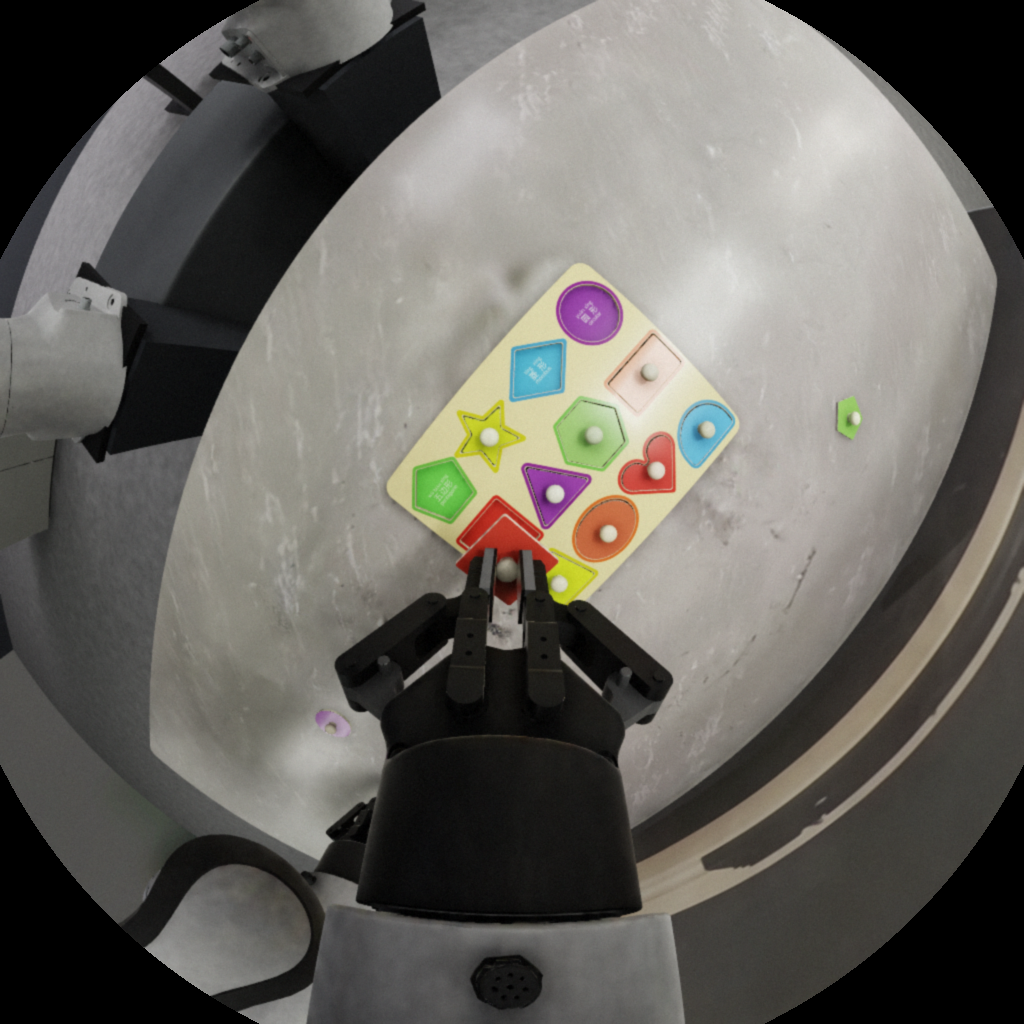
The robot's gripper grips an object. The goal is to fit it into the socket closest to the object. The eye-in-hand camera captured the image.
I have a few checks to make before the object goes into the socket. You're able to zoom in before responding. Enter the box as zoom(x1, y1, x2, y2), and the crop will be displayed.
zoom(390, 430, 620, 660)
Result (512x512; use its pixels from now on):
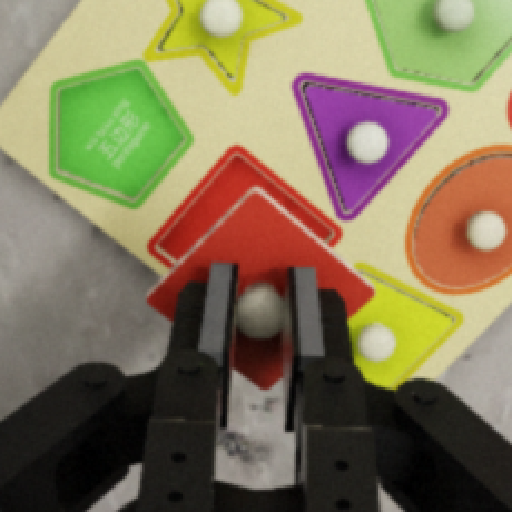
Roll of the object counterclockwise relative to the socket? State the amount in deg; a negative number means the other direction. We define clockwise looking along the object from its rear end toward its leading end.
-2
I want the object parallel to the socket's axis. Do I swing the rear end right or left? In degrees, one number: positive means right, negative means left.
+1
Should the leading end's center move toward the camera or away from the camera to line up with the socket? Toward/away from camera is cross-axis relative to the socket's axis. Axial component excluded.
Away
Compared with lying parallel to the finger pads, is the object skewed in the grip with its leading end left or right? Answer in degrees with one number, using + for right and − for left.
0
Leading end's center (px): (260, 291)
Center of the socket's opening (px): (244, 240)
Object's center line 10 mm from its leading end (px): (260, 311)
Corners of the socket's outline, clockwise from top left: (236, 152), (335, 233), (252, 323), (154, 247)
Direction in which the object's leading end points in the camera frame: [0.00, -0.39, 0.92]
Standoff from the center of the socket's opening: 71.3 mm
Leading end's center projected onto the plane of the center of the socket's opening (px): (260, 208)
